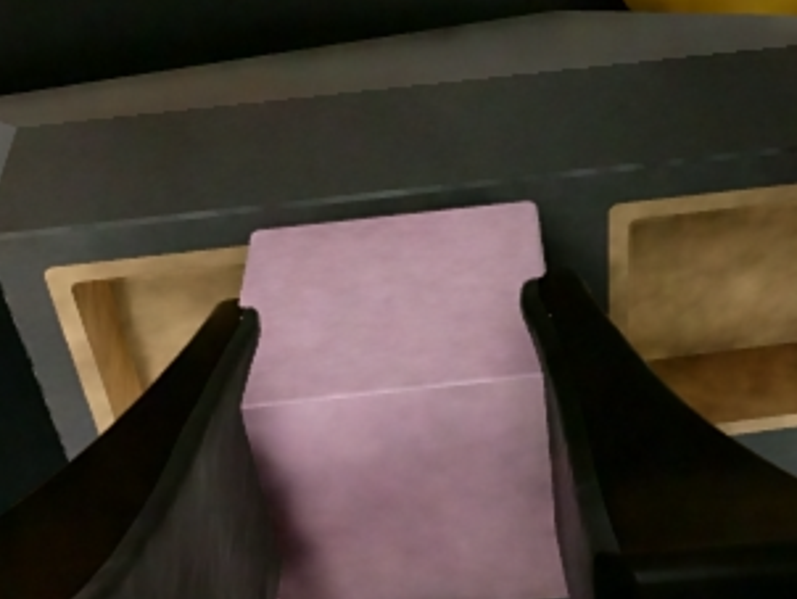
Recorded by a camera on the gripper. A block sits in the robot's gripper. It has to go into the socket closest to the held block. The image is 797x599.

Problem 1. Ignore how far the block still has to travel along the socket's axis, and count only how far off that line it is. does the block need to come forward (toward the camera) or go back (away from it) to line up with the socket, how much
back, 11 mm

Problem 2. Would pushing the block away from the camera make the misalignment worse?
No

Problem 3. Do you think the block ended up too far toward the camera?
Yes

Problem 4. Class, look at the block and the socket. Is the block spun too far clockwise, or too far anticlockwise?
anticlockwise

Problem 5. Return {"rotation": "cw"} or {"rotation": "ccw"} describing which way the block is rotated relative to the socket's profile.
{"rotation": "ccw"}

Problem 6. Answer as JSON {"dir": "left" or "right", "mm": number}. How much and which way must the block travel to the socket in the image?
{"dir": "left", "mm": 21}

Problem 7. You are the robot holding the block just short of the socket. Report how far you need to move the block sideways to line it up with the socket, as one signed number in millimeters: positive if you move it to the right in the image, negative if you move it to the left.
-21 mm

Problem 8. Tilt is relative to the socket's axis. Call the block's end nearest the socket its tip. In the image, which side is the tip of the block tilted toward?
Right

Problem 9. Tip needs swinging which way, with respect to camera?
Toward the camera.

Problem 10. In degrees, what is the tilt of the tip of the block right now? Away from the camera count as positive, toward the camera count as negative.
+2°

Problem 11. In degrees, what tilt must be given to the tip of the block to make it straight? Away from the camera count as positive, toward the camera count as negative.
-2°
